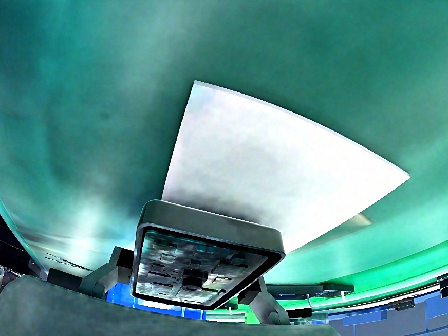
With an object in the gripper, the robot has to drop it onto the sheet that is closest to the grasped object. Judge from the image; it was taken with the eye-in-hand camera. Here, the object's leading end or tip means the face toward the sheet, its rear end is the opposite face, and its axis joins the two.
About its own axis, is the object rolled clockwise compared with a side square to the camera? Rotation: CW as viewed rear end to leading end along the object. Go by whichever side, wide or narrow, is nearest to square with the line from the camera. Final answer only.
yes
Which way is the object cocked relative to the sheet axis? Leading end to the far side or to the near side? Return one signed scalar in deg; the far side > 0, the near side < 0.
11
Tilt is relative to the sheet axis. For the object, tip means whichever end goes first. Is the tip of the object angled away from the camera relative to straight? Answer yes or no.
yes
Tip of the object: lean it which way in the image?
Right
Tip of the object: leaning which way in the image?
Left
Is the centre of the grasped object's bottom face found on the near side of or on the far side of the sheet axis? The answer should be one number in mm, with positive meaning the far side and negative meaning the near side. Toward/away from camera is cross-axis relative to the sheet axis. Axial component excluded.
-12.2
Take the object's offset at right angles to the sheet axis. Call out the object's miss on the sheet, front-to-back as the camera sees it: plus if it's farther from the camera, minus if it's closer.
-12.2 mm
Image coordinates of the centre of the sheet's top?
x=228, y=242
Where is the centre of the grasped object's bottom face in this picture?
x=190, y=262
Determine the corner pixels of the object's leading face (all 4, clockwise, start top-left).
x=147, y=194, x=283, y=228, x=212, y=295, x=134, y=280
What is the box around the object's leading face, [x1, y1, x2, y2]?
[134, 194, 283, 295]
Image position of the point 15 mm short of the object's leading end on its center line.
x=188, y=282
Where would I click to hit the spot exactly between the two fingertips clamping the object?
x=189, y=267
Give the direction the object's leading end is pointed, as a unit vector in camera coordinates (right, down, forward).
[0.06, -0.73, 0.68]
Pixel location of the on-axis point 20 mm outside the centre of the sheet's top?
x=227, y=266
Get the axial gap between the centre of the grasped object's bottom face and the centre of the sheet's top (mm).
22.3
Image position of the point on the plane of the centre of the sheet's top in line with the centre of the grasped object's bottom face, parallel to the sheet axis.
x=194, y=233
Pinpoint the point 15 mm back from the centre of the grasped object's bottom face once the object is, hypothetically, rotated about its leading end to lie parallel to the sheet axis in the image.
x=188, y=283
